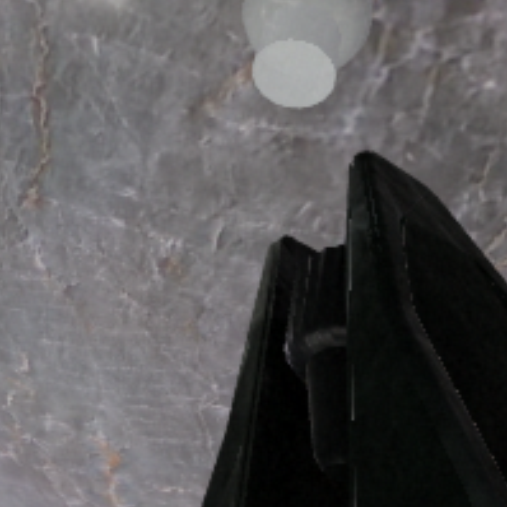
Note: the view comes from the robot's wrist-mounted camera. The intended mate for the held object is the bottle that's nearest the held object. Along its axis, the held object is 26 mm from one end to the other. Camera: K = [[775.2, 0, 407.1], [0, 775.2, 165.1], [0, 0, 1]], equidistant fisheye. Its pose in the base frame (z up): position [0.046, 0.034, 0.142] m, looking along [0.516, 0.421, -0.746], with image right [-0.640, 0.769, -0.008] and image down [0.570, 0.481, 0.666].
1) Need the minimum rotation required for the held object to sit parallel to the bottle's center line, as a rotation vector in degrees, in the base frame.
[0, 1, 0]

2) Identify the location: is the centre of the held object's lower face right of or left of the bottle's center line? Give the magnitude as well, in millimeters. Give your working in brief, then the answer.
Leading end at (355, 284), bottle at (293, 74)
Gap along the axis ≈ 26.9 mm
Pushed straight on, it lands at (366, 143)
Its miss has a component of 81.2 px right
Scale that way ≈ 6.99 px/mm
Offset = 81.2 / 6.99 = 11.6 mm
Answer: 11.6 mm right

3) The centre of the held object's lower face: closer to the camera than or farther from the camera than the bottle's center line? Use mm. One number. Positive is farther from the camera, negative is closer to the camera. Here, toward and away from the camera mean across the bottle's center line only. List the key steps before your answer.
Leading end at (355, 284), bottle at (293, 74)
Gap along the axis ≈ 26.9 mm
Pushed straight on, it lands at (366, 143)
Its miss has a component of 58.3 px farther from the camera
Scale that way ≈ 5.51 px/mm
Offset = 58.3 / 5.51 = 10.6 mm
Answer: 10.6

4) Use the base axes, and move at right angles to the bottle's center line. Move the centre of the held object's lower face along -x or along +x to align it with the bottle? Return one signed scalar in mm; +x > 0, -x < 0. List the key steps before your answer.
Move right ≈ -11.6 mm, along [-0.50, 0.87, 0.00]
Move farther from the camera ≈ -10.6 mm, along [0.87, 0.50, 0.00]
x: -11.6 × -0.5 + -10.6 × 0.87 = -3.4 mm
Answer: -3.4

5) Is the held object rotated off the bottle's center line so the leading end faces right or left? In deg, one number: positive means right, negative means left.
0

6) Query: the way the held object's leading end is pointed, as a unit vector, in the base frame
[0.01, 0.00, -1.00]

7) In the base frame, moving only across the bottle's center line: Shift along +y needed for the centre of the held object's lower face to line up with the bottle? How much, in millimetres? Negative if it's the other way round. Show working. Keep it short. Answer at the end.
Move right ≈ -11.6 mm, along [-0.50, 0.87, 0.00]
Move farther from the camera ≈ -10.6 mm, along [0.87, 0.50, 0.00]
y: -11.6 × 0.87 + -10.6 × 0.5 = -15.4 mm
Answer: -15.4
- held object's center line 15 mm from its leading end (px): (349, 388)
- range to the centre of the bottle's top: 10.8 cm
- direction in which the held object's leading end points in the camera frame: [0.00, -0.66, 0.75]
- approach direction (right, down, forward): [0.01, -0.67, 0.75]
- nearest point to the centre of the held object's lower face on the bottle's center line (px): (265, 213)
